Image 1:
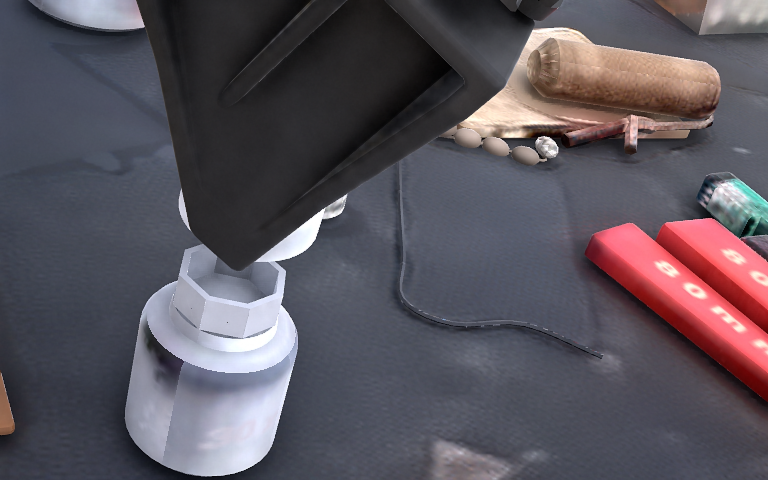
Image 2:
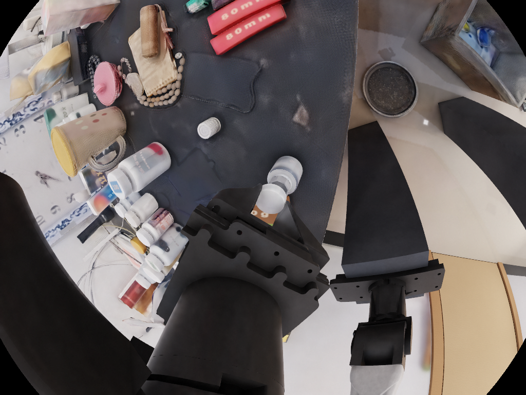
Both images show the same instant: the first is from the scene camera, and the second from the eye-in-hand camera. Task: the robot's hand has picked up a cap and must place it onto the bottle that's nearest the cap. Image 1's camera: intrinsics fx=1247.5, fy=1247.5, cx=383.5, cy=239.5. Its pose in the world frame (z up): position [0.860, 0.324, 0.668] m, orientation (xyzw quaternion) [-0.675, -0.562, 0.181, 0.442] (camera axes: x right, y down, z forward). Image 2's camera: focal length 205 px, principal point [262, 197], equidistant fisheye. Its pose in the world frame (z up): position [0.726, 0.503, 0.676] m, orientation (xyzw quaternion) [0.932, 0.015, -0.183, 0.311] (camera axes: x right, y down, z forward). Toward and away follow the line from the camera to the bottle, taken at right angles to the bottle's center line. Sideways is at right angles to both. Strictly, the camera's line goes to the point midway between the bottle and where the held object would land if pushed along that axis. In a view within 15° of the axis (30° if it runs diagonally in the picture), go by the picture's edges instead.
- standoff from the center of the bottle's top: 11.6 mm
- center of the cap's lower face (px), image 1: [247, 219]
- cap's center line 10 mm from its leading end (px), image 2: [269, 202]
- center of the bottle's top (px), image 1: [233, 272]
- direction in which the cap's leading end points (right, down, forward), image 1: [-0.27, 0.73, 0.62]
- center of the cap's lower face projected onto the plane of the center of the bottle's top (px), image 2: [275, 188]
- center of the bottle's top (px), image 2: [278, 189]
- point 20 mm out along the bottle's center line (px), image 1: [253, 188]
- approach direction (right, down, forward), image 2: [0.35, -0.57, 0.74]
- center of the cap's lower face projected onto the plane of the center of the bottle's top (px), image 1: [236, 266]
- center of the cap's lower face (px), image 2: [272, 195]

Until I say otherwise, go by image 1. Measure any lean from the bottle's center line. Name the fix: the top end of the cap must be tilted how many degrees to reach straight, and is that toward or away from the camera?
6 degrees away from the camera
